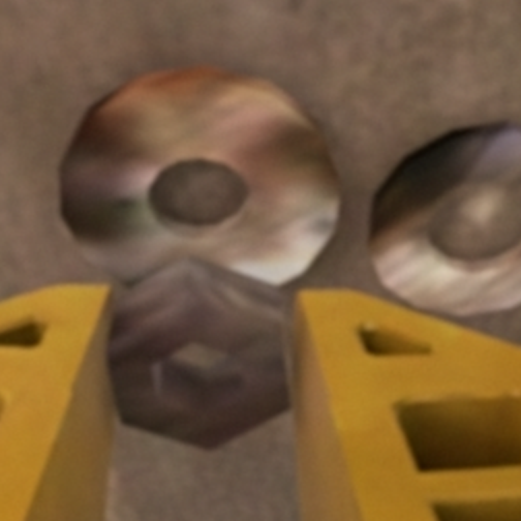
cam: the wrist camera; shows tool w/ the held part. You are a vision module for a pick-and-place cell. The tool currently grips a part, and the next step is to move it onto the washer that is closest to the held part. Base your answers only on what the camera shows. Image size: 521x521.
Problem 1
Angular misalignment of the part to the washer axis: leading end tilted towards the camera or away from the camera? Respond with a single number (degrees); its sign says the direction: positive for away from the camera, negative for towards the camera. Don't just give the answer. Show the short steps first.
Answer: Leading end at (200, 331)
10 mm back along its center line: (198, 405)
If it were straight, that would be at (200, 412)
The difference has a component of 6.8 px towards the camera
At about 7.8 px/mm, that's 6.8 / 7.8 = 0.9 mm
Its back end leans asin(0.9 / 10) = 5° that way, so its leading end points away from the camera
So: 5
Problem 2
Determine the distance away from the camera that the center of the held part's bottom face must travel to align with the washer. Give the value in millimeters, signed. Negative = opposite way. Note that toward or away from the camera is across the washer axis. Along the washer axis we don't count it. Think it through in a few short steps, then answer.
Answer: Leading end at (200, 331), washer at (198, 199)
Gap along the axis ≈ 19.6 mm
Pushed straight on, it lands at (199, 202)
Its miss has a component of 3.0 px away from the camera
Scale that way ≈ 7.54 px/mm
Offset = 3.0 / 7.54 = 0.4 mm
So: -0.4
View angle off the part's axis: 39°
